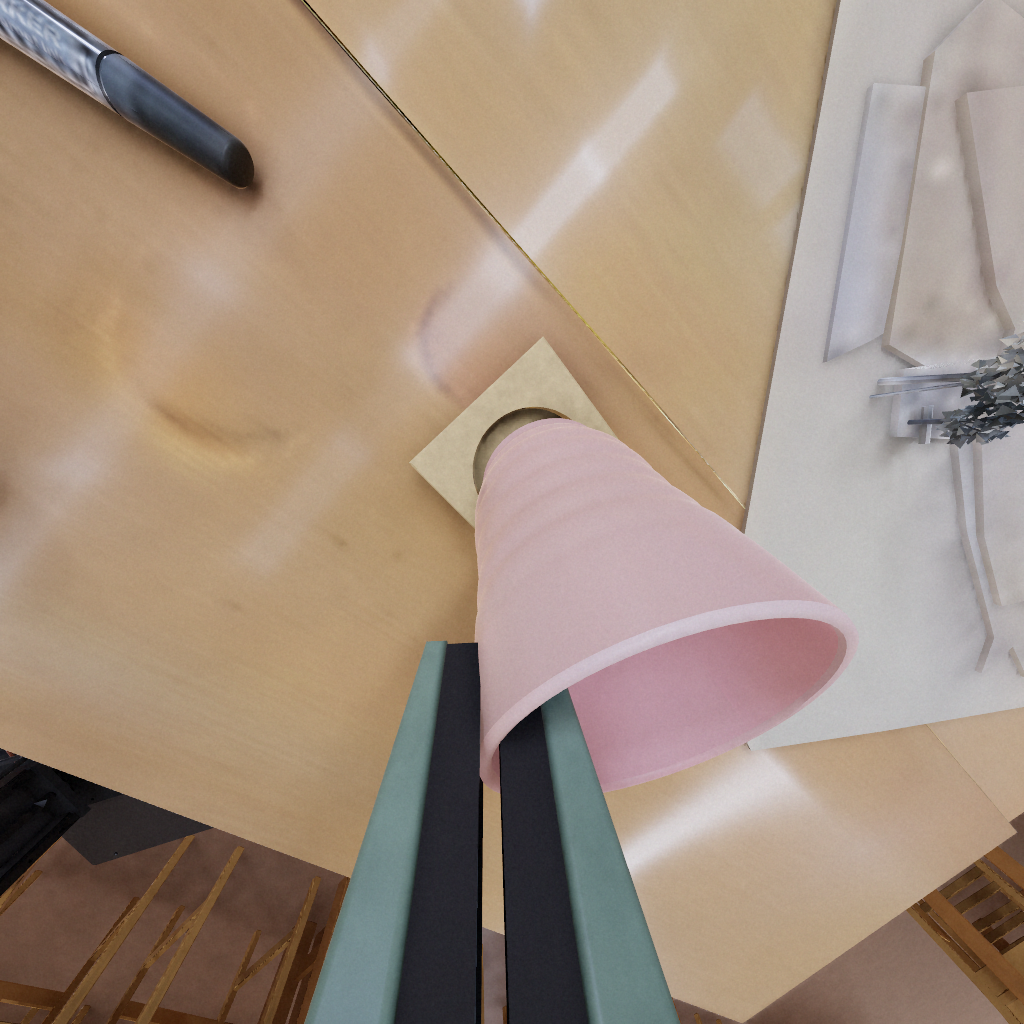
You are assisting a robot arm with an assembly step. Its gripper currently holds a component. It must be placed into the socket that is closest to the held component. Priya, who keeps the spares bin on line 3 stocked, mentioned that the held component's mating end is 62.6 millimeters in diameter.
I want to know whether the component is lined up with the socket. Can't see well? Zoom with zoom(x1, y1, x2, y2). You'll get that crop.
zoom(190, 360, 770, 940)
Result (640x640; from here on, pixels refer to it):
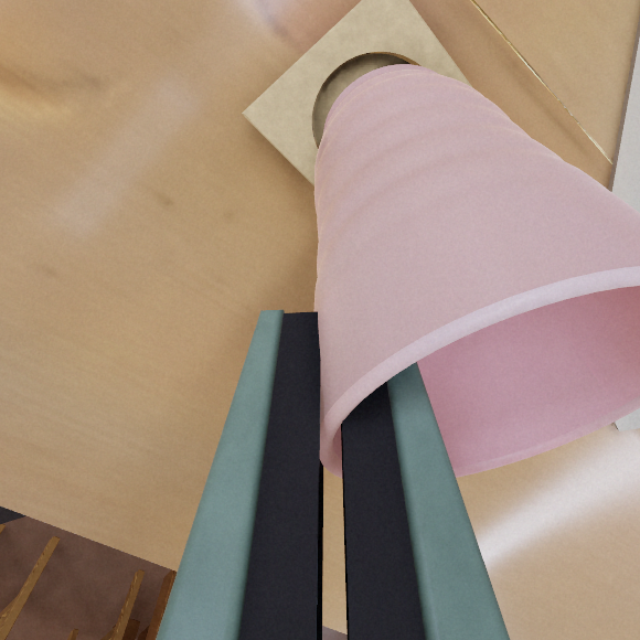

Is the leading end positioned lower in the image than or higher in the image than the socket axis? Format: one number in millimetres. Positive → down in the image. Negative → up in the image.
2

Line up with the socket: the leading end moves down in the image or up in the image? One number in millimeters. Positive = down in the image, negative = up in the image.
-2

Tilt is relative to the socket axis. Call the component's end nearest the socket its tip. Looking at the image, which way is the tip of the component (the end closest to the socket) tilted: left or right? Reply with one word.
left

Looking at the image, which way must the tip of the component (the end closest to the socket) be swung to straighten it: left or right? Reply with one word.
right

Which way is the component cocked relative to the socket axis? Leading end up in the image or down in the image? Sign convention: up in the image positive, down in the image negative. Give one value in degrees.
19.4

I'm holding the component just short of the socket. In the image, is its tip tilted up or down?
Up

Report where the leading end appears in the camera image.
(392, 132)

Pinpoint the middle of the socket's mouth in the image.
(379, 122)

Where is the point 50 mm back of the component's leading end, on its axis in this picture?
(436, 211)

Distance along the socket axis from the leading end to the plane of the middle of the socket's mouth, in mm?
Unclear from nearly end-on: probably 3 to 20 mm. A look from the side would settle it.

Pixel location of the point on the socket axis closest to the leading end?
(387, 128)

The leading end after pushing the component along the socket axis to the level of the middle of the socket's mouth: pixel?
(384, 126)

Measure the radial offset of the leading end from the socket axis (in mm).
3 mm
